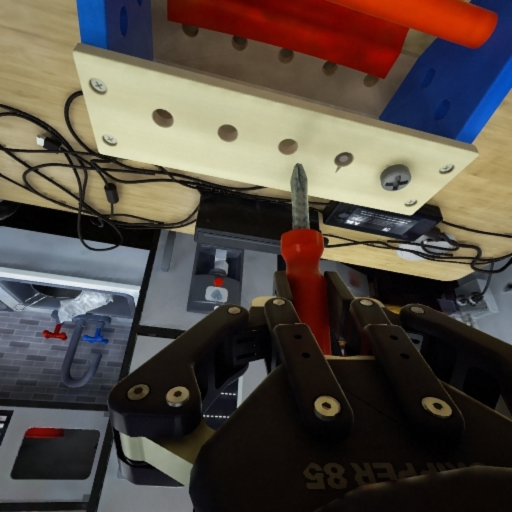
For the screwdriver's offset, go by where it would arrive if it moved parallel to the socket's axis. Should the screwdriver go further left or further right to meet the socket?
left
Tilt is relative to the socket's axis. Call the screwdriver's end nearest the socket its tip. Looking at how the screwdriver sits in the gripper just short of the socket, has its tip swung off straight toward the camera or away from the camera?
Its tip has swung 9° toward the camera.
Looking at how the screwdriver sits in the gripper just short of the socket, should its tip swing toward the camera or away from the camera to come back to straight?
Its tip should swing 9° away from the camera.
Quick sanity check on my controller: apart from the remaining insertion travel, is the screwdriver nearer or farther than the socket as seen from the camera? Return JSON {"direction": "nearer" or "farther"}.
{"direction": "farther"}
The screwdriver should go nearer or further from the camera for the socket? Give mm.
Nearer, 5 mm.
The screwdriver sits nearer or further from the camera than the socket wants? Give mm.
Further, 5 mm.
